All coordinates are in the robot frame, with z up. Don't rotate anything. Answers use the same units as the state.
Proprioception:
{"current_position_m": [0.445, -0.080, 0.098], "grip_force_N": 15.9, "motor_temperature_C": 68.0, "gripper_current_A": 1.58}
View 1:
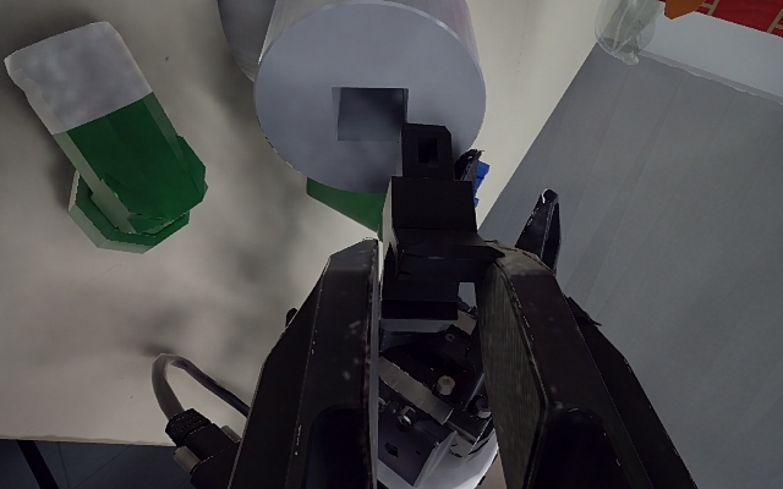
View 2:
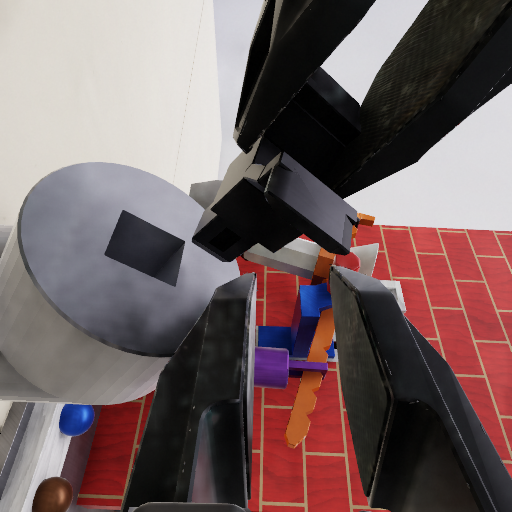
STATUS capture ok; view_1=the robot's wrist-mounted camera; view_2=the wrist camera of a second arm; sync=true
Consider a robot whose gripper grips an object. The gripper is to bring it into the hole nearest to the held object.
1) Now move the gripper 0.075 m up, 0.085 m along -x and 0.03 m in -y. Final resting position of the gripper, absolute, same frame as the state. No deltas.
[0.360, -0.110, 0.173]
